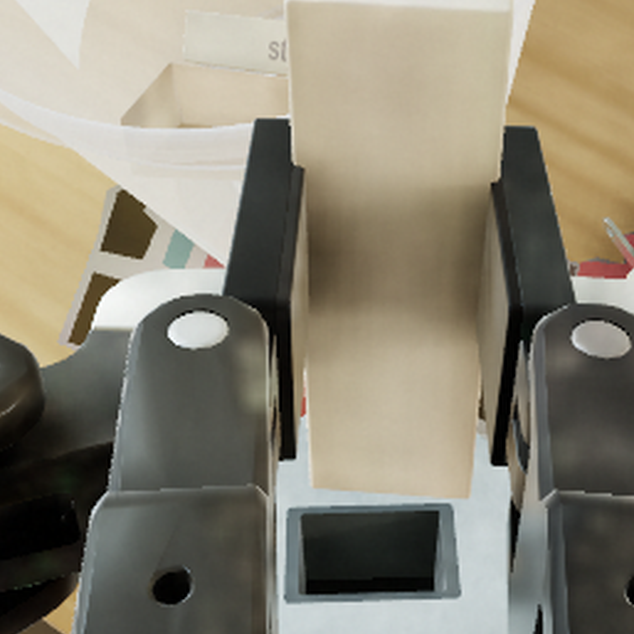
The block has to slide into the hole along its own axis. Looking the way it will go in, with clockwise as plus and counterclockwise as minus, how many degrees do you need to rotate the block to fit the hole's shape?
-7°
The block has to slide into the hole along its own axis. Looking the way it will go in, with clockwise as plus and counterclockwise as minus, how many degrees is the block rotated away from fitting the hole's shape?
+7°
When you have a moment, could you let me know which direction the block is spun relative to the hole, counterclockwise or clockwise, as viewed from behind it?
Clockwise
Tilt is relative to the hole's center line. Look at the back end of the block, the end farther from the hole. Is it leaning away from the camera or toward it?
Away
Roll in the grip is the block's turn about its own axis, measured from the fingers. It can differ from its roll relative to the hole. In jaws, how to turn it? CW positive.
-5°
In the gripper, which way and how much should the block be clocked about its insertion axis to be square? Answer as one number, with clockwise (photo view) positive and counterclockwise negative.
-5°
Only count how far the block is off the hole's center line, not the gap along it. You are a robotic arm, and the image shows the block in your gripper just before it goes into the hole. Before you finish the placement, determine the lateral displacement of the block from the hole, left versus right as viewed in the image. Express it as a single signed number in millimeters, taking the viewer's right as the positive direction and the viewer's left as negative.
+3.2 mm
